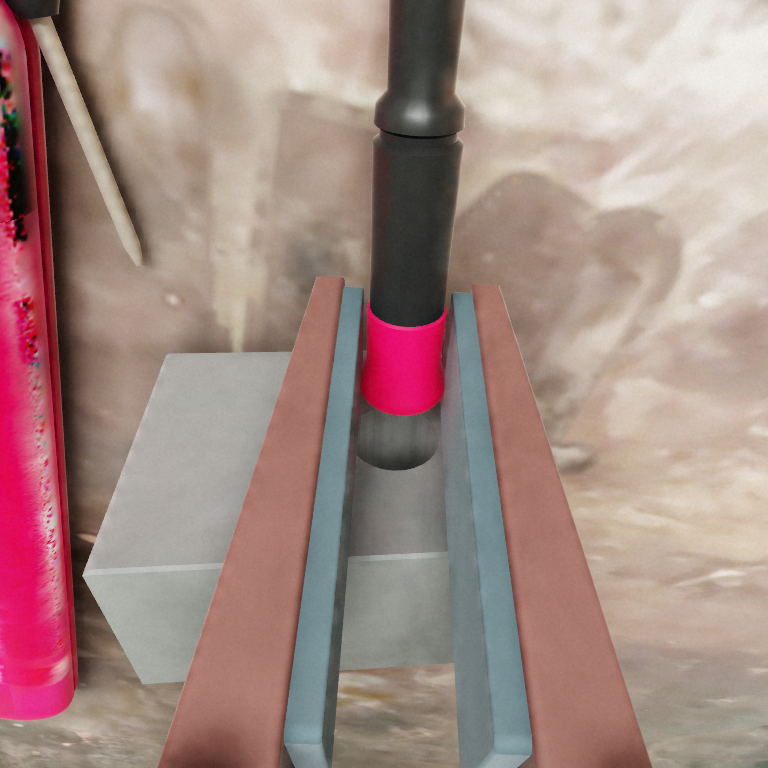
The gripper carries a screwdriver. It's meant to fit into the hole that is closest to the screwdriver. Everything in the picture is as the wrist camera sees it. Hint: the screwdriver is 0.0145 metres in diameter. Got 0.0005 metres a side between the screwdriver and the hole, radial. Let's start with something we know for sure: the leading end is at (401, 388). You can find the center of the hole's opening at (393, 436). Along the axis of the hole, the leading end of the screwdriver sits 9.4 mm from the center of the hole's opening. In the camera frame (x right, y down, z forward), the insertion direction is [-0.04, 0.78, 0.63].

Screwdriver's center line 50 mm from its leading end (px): (425, 32)
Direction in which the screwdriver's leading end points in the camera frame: [-0.03, 0.77, 0.64]
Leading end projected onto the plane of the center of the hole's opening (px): (398, 428)
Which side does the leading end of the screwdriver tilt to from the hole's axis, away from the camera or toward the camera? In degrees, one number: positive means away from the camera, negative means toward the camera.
1
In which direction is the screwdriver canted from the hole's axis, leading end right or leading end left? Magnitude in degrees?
Right, 1°
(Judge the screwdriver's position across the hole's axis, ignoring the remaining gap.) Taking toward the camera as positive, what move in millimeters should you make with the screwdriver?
2.1 mm
